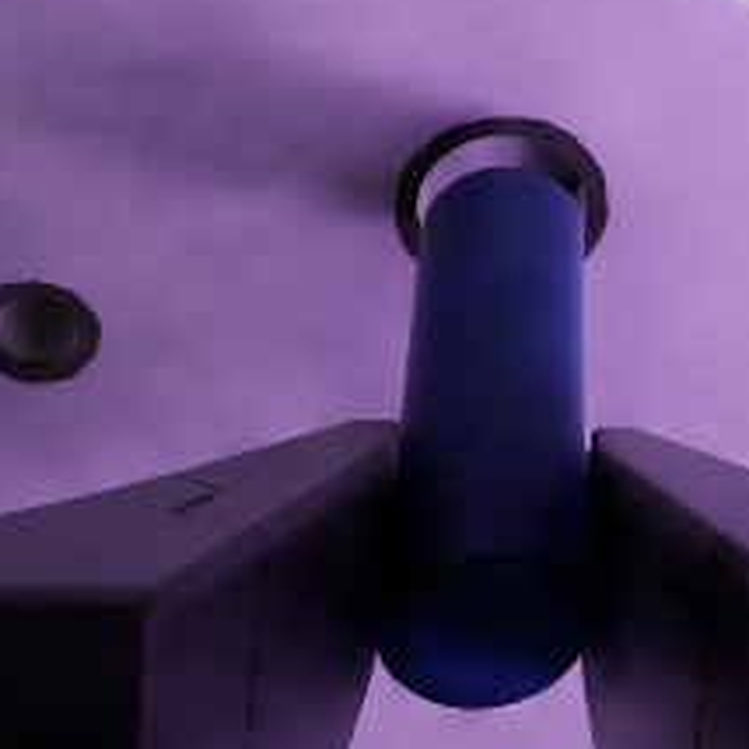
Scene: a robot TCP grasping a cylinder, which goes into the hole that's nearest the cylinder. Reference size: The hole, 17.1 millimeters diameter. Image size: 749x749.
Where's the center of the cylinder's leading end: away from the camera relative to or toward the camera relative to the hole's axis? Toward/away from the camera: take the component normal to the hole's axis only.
toward
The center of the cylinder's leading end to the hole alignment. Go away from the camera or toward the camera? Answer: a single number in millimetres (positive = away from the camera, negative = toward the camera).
+2.6
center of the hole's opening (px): (502, 206)
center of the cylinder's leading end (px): (503, 230)
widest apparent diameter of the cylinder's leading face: 162 px
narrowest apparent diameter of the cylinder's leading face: 131 px
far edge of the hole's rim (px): (498, 276)
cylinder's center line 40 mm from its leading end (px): (488, 543)
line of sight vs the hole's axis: 35°
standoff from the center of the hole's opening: 7.7 mm
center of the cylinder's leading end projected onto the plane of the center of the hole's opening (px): (505, 185)
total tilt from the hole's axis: 1°
